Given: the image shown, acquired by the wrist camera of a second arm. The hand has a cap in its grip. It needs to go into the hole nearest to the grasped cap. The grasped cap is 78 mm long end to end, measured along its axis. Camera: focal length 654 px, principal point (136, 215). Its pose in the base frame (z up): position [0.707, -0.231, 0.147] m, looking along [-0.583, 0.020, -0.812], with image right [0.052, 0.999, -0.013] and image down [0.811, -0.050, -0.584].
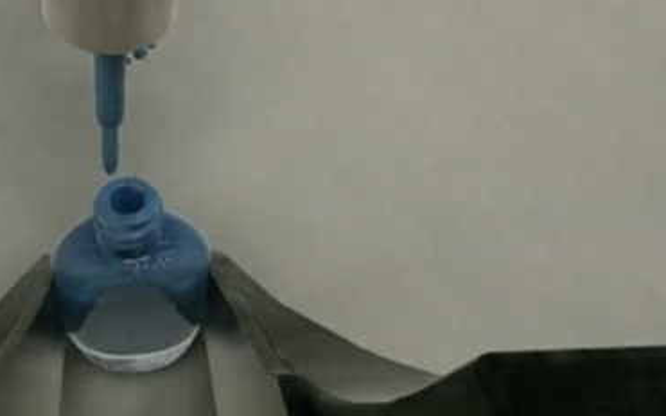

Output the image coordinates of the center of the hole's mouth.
(127, 199)

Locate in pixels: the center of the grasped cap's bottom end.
(110, 171)

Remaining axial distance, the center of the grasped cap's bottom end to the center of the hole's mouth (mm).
6 mm

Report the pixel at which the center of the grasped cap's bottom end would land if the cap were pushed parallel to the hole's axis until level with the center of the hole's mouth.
(111, 192)

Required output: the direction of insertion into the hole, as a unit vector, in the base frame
[0.00, 0.00, -1.00]

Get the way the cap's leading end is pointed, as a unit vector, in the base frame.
[-0.05, -0.04, -1.00]

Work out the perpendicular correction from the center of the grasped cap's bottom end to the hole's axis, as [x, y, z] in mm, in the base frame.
[1.6, 2.7, 0.0]

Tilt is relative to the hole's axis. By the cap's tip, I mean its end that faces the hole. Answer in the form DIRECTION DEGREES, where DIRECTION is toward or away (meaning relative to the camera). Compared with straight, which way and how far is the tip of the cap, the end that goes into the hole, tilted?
away 3

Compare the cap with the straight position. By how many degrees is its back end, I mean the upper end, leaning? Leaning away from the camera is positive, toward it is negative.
-3°

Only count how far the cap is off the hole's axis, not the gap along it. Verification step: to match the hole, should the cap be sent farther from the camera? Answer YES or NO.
NO

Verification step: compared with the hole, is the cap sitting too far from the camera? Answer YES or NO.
YES

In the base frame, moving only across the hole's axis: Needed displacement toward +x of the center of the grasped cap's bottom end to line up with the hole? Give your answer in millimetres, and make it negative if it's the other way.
2

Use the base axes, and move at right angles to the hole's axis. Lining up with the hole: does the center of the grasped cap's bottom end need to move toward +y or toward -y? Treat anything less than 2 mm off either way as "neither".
+y

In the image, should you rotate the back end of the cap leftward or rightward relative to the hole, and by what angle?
Leftward, 2°

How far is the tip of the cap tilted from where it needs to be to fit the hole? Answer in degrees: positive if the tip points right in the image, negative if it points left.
-2°
